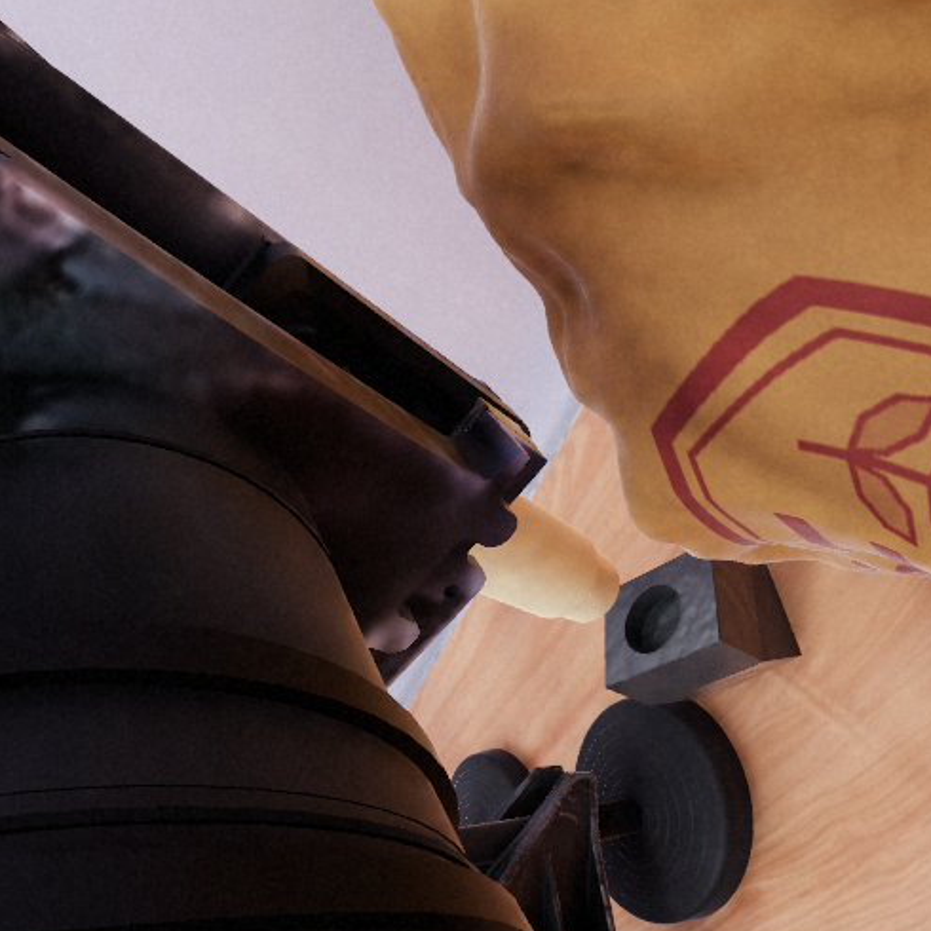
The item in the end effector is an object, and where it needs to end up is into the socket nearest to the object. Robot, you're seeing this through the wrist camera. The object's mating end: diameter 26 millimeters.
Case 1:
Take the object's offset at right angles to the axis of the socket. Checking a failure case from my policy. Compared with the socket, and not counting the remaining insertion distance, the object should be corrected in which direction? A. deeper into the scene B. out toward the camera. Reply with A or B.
B

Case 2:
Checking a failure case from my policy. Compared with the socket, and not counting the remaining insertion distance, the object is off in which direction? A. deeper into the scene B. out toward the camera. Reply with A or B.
A

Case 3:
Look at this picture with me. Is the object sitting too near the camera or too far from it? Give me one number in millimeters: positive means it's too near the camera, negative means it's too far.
-2 mm

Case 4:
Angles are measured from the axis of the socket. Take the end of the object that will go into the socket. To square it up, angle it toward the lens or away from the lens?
Toward the lens
